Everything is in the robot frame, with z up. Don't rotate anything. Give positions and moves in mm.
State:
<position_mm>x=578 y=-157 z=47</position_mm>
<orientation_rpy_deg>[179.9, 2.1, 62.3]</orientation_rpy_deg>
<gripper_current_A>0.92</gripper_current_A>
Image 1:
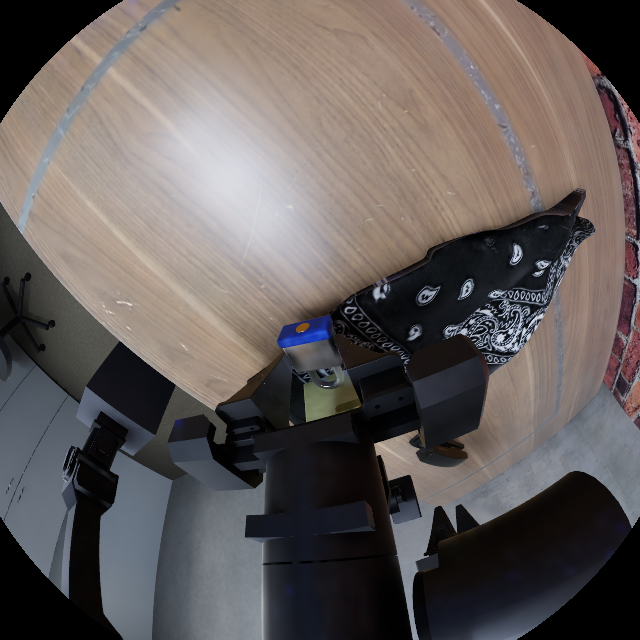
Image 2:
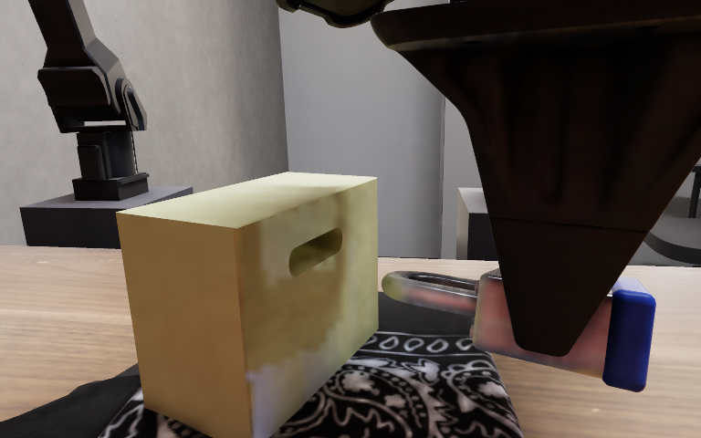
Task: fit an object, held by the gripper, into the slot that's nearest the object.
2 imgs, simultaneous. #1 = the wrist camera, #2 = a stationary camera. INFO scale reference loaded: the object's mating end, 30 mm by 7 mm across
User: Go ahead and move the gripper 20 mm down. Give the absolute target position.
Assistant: x=578 y=-157 z=27
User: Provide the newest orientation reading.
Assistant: [179.9, 2.1, 62.3]
